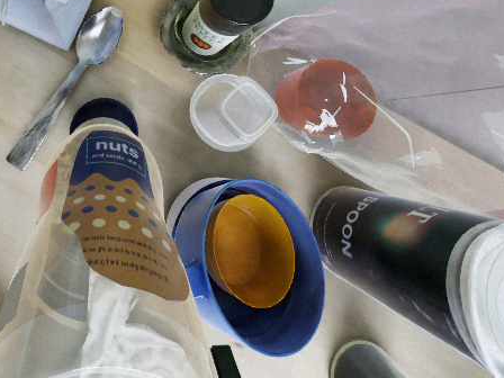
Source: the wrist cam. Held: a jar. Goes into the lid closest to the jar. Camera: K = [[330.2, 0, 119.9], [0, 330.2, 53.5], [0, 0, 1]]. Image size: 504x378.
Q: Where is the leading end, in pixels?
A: (102, 150)
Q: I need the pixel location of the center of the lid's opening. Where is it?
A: (104, 132)
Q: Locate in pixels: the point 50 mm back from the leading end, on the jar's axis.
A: (102, 181)
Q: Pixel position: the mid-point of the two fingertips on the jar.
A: (100, 341)
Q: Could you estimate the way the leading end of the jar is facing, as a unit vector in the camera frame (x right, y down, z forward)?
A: [-0.04, -0.15, 0.99]
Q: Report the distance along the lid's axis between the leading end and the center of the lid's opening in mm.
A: Unclear from nearly end-on: about 8 to 41 mm. A side view would settle it.
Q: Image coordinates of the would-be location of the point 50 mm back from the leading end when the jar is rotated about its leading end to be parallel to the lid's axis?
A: (102, 154)
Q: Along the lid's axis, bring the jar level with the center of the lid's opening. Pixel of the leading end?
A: (103, 149)
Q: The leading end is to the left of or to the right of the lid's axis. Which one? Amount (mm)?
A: Left, 0.7 mm
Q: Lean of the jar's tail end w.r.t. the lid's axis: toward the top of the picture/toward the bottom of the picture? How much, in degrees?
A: Down, 22°
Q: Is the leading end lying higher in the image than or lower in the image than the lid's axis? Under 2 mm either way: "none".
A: Lower
